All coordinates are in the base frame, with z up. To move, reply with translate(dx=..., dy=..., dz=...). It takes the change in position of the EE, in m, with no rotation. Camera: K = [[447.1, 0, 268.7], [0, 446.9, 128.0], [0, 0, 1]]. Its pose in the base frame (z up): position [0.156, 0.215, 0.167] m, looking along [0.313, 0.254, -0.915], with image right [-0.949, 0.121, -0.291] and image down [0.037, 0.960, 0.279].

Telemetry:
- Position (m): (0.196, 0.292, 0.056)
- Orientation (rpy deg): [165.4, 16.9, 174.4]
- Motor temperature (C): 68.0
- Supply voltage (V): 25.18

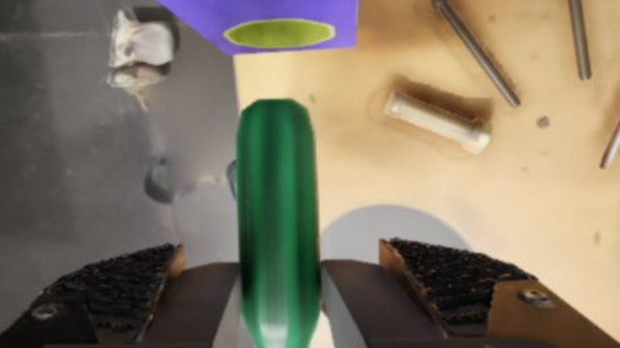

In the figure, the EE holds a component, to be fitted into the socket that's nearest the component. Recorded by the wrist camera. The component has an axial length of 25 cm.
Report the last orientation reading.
[165.4, 16.9, 174.4]
